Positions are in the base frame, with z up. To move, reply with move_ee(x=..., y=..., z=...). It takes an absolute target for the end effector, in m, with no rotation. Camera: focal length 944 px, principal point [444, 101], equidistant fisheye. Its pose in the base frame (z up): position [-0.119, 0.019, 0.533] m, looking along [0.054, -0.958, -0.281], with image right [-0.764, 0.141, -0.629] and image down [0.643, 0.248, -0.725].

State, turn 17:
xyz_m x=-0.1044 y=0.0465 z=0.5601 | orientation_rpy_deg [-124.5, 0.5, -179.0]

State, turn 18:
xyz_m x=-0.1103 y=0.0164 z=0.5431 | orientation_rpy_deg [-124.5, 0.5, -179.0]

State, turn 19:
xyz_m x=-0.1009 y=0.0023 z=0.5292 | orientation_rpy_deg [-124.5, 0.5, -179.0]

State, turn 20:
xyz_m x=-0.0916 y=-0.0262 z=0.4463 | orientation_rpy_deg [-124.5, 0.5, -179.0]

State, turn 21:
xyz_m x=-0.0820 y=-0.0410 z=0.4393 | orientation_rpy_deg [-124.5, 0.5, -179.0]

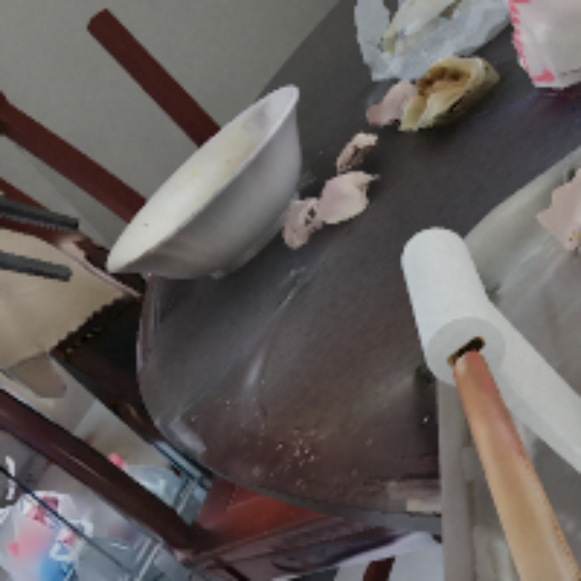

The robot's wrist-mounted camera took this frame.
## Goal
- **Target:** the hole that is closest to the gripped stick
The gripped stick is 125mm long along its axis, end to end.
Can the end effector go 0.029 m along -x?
move_ee(x=-0.1110, y=-0.0410, z=0.4393)
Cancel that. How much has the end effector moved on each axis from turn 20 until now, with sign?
x=0.0096 y=-0.0148 z=-0.0070
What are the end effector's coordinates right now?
x=-0.0820 y=-0.0410 z=0.4393
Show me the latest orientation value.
[-124.5, 0.5, -179.0]
